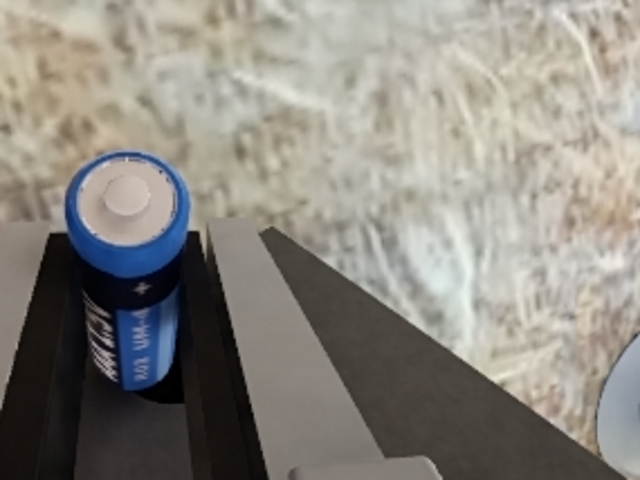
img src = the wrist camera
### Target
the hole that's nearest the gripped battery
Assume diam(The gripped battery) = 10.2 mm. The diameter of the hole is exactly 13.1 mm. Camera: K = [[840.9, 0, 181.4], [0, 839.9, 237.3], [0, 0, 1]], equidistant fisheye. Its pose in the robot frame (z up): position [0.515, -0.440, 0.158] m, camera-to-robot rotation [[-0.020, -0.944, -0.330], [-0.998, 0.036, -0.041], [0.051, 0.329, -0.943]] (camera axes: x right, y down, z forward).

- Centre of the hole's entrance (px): (170, 364)
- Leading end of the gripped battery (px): (132, 352)
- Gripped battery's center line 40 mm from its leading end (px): (127, 210)
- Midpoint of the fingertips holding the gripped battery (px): (130, 287)
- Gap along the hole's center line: 2 mm
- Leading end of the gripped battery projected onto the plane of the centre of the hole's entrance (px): (132, 365)

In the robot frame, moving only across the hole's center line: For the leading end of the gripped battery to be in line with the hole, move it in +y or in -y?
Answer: -y

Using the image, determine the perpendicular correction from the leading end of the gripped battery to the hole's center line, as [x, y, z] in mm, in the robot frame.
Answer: [-0.2, -4.8, -0.1]

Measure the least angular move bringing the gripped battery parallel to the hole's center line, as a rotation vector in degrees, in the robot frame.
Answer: [1, 26, 0]

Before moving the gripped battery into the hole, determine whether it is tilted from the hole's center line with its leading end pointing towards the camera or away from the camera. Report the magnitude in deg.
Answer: Away, 26 deg

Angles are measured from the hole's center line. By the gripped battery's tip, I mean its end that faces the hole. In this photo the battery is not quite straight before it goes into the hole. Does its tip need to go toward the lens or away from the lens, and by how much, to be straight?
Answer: Toward the lens, 26°
